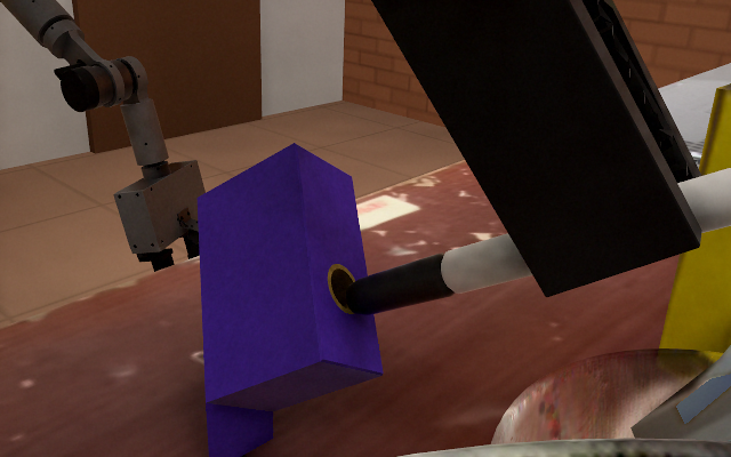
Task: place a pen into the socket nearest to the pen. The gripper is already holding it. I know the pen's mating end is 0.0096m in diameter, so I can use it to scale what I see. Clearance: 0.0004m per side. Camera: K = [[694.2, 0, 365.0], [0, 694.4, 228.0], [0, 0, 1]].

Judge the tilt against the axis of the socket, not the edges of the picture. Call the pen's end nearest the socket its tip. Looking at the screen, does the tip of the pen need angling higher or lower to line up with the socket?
Lower
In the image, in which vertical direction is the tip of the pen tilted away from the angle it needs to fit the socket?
Up
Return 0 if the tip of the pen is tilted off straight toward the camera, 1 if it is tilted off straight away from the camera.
1
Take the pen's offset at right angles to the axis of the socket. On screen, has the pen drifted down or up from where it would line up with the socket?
Down
